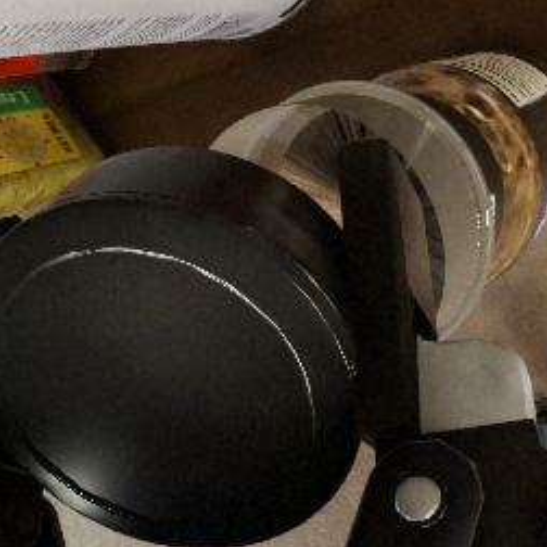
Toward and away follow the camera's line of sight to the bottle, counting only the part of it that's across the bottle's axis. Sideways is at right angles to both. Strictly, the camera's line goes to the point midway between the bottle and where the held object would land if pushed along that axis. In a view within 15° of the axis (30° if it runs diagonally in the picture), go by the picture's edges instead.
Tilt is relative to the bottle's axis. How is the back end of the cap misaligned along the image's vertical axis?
Tilted down
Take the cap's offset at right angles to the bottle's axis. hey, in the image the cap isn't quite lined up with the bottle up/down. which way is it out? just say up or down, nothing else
down
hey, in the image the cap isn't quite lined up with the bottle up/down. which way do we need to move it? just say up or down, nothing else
up
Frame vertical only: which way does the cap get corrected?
Toward the top
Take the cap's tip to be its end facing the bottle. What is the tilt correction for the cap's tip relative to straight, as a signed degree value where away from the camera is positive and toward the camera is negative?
-10.9°
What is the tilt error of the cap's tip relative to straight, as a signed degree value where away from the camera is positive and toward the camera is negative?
+10.9°
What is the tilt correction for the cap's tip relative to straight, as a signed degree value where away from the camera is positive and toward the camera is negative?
-10.9°
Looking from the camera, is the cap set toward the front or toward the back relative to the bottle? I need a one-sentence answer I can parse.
It is set toward the back.
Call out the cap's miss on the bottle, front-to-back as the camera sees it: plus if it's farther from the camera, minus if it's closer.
+5.6 mm
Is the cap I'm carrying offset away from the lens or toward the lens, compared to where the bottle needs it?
It's offset away from the lens.
